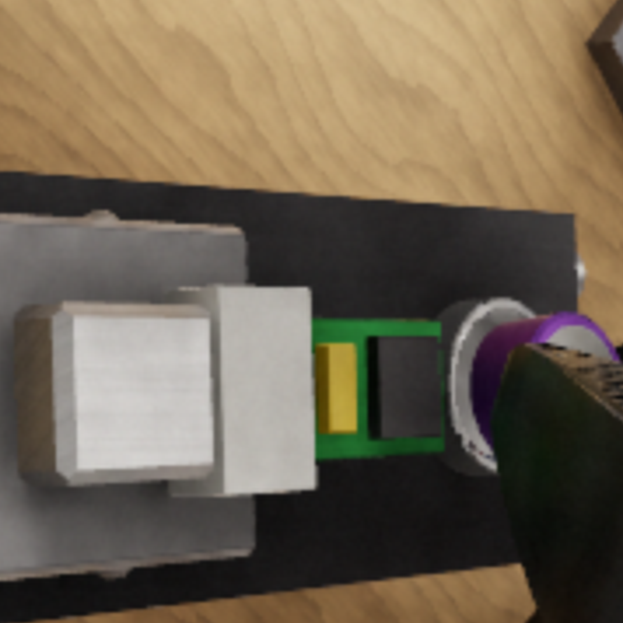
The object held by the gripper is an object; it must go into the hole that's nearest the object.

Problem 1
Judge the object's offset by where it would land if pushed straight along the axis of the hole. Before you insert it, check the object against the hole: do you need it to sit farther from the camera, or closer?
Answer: Farther
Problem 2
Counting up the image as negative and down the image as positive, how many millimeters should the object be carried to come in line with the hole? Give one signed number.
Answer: -1.2 mm
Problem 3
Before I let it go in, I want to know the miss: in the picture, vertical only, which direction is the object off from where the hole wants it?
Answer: Down
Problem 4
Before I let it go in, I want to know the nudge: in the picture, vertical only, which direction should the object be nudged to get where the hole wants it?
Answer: Up
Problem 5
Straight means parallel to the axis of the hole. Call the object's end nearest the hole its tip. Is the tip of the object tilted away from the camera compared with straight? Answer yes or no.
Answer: yes
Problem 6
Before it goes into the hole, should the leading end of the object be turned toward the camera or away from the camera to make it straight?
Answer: toward
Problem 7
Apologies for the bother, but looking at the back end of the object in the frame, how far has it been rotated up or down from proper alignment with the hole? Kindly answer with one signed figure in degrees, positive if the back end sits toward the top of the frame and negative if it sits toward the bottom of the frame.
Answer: +5°
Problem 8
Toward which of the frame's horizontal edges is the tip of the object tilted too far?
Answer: Toward the bottom edge
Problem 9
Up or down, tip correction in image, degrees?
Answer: Up 5°
